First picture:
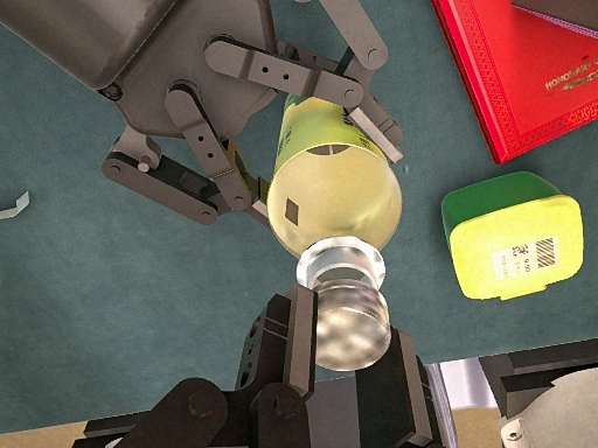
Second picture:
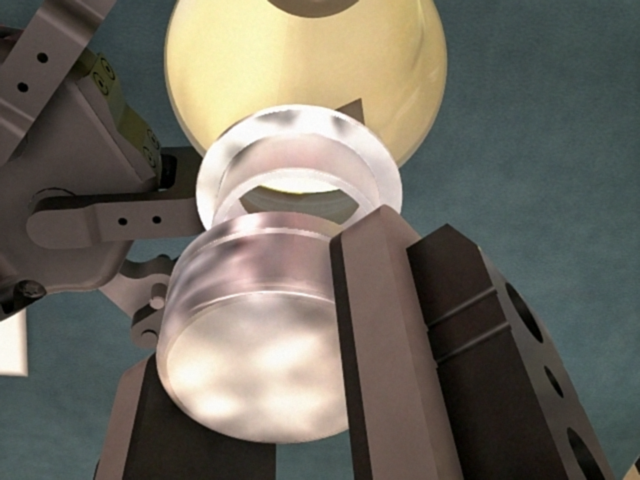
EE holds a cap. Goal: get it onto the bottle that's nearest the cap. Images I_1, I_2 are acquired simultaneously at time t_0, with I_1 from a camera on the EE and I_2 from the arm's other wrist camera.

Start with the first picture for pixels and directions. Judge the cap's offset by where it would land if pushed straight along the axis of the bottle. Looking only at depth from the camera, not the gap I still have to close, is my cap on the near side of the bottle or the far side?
It's on the near side.
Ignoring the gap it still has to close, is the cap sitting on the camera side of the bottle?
Yes
